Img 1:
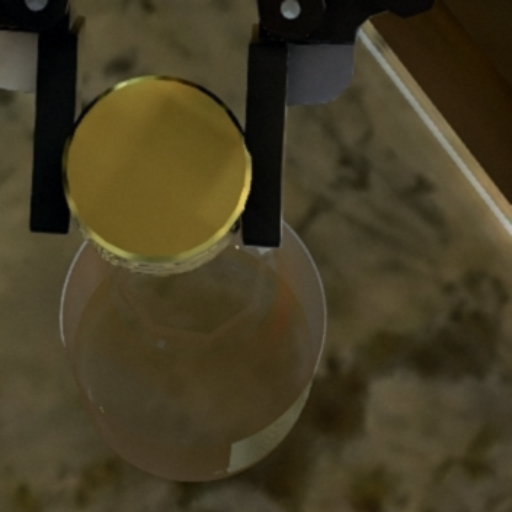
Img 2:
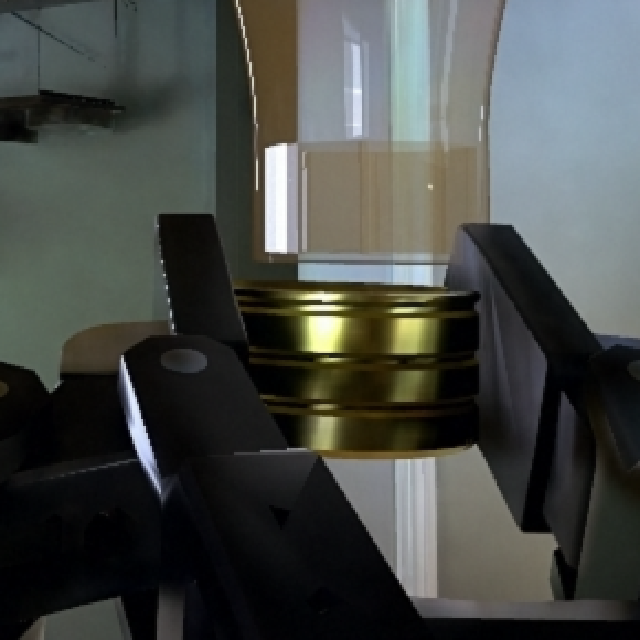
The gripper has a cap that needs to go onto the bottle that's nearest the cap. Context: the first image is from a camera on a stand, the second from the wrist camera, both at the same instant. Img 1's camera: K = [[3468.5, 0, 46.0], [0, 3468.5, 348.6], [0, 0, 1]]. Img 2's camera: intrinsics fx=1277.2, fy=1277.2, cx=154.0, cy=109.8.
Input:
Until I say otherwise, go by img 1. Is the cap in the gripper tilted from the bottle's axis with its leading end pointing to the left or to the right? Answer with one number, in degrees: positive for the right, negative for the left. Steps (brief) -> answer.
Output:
Leading end at [159, 184]
10 mm back along its center line: [157, 175]
If it were straight, that would be at [158, 175]
The difference has a component of 0.9 px to the left
At about 5.47 px/mm, that's 0.9 / 5.47 = 0.2 mm
Its back end leans asin(0.2 / 10) = 1° that way, so its leading end points to the right
Final answer: 1

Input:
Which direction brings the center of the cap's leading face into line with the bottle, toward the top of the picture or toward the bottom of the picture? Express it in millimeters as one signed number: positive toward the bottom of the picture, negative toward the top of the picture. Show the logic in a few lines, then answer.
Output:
Leading end at [159, 184], bottle at [193, 266]
Gap along the axis ≈ 2.8 mm
Pushed straight on, it lands at [159, 187]
Its miss has a component of 79.4 px toward the top of the picture
Scale that way ≈ 5.31 px/mm
Offset = 79.4 / 5.31 = 15.0 mm
Final answer: 15.0

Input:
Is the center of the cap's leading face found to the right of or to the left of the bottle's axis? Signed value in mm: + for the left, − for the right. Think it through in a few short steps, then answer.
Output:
Leading end at [159, 184], bottle at [193, 266]
Gap along the axis ≈ 2.8 mm
Pushed straight on, it lands at [159, 187]
Its miss has a component of 33.6 px to the left
Scale that way ≈ 5.37 px/mm
Offset = 33.6 / 5.37 = 6.3 mm
Final answer: 6.3
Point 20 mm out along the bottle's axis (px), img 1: [193, 250]
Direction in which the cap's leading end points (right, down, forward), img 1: [0.06, 0.11, 0.99]
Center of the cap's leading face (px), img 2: [339, 286]
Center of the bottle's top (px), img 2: [370, 261]
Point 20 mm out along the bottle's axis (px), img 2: [371, 409]
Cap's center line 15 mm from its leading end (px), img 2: [338, 407]
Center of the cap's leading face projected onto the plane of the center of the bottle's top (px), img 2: [339, 263]

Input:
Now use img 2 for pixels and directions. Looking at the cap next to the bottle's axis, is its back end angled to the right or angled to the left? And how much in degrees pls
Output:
Left, 1 degree

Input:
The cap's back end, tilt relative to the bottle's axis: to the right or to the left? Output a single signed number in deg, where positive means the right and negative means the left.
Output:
-1
